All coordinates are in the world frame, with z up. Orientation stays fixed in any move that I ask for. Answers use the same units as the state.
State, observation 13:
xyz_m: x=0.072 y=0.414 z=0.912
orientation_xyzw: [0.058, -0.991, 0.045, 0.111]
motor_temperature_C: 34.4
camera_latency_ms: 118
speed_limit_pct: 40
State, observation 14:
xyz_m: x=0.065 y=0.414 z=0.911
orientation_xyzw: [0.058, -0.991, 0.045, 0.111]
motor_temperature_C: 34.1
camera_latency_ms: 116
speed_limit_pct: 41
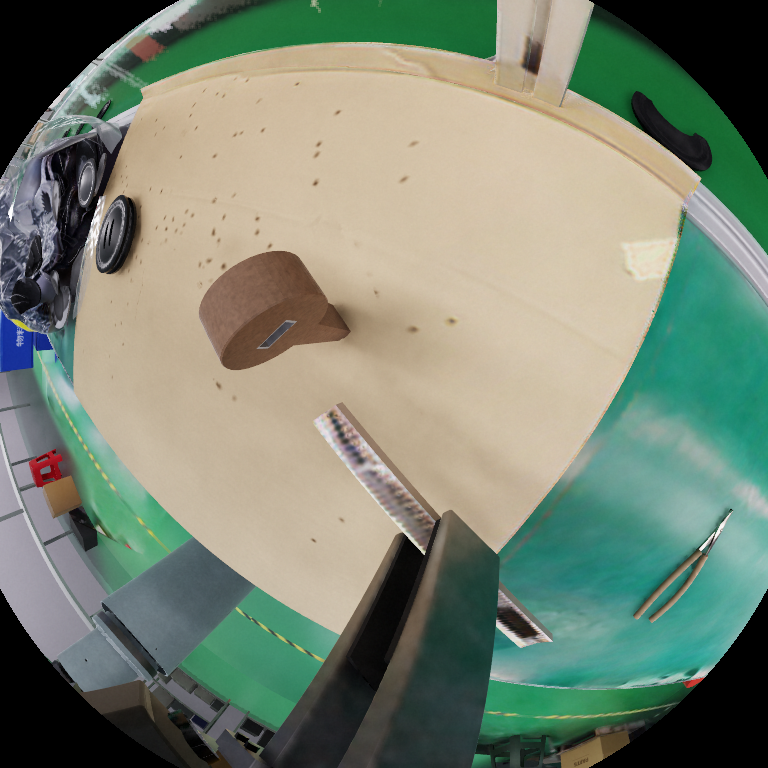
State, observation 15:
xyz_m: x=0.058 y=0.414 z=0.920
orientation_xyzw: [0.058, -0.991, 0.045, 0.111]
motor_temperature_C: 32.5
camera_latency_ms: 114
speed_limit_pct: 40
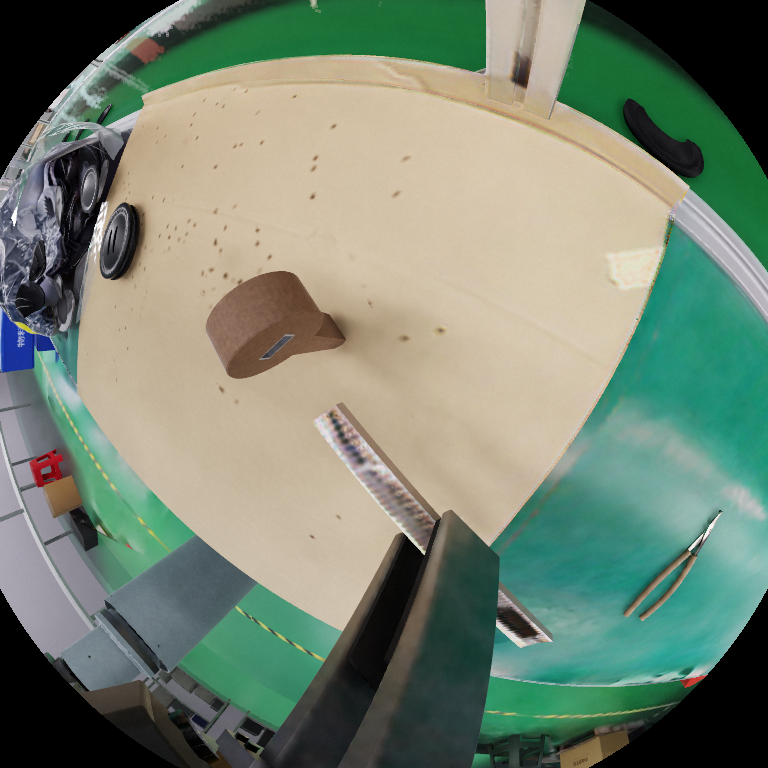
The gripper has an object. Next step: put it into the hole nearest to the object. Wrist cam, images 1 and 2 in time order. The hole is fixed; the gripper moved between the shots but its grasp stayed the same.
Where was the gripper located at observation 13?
x=0.072 y=0.414 z=0.912

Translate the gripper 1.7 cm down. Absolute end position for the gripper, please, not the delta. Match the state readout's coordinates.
x=0.058 y=0.414 z=0.903
